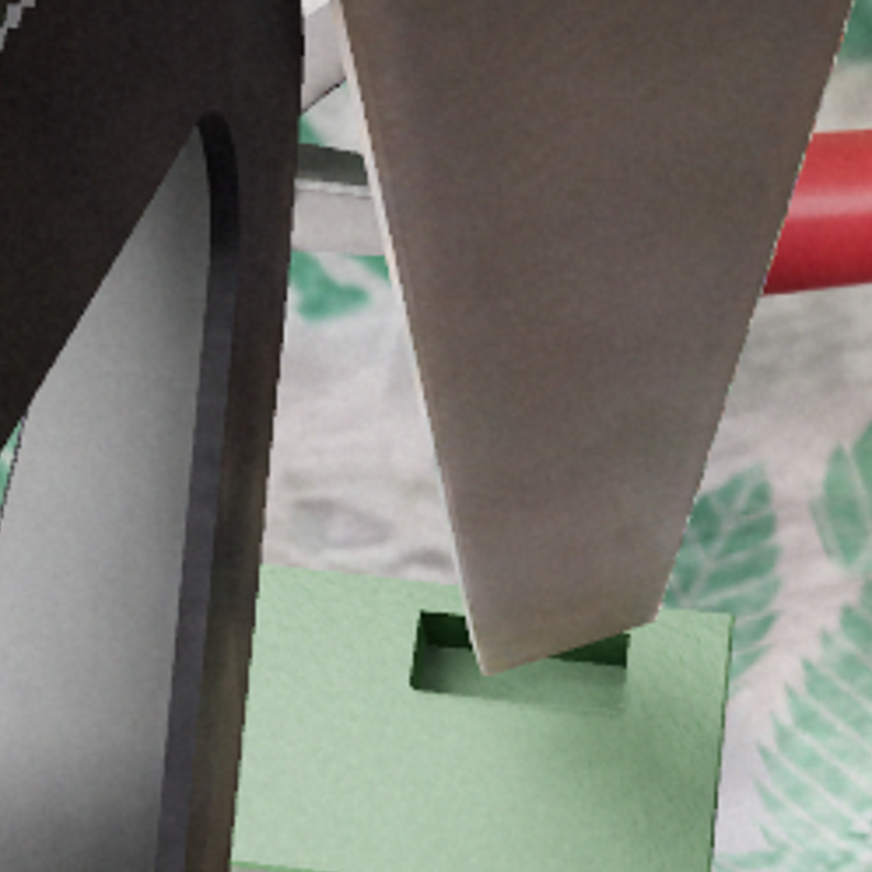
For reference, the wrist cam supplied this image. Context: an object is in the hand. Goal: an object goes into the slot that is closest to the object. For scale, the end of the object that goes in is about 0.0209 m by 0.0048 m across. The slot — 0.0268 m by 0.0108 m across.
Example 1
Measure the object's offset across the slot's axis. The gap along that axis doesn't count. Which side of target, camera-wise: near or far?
Near.

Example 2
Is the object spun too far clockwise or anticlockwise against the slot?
anticlockwise

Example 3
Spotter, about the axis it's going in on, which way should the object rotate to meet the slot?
Clockwise

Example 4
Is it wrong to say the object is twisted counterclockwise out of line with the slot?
No

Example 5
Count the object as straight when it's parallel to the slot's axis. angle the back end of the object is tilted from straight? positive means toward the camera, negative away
+7°

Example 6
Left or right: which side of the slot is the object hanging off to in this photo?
right
